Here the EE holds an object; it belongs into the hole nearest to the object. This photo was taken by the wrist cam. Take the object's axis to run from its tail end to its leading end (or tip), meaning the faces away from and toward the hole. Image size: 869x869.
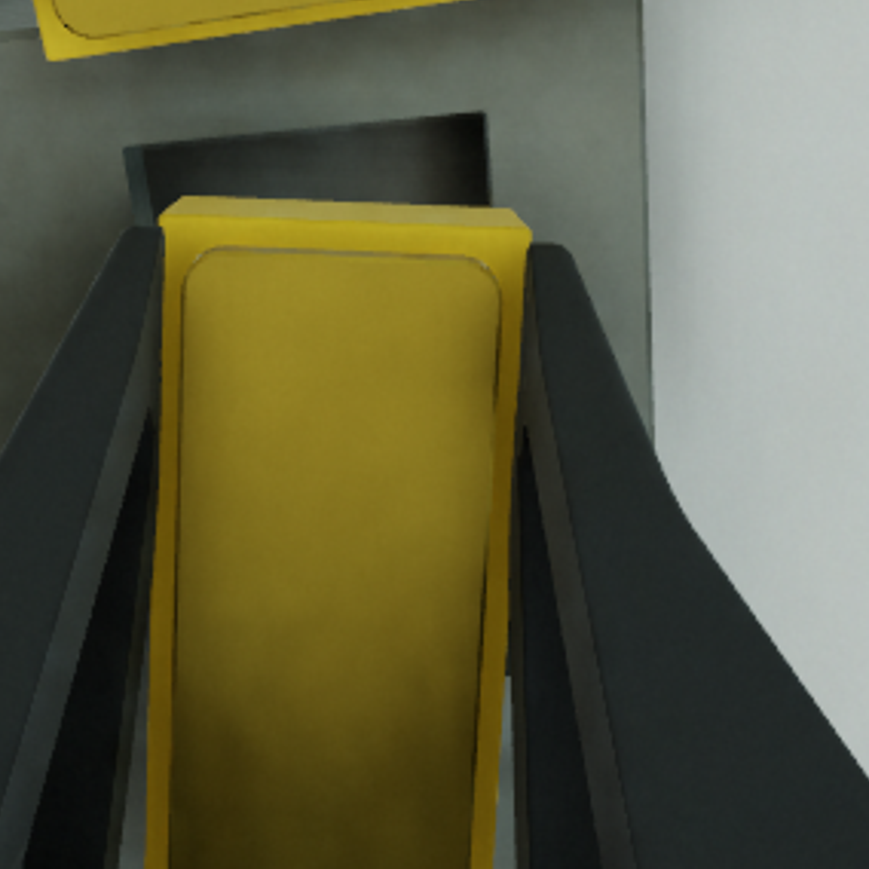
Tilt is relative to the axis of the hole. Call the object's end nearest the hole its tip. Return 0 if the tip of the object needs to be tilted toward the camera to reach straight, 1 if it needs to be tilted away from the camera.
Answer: 0

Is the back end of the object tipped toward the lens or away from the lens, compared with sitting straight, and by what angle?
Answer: Toward the lens, 17°

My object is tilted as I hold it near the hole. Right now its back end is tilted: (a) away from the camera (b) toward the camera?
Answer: b

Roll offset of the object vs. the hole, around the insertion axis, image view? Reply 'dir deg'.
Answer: cw 8

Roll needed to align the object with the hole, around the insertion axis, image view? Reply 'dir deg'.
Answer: ccw 8
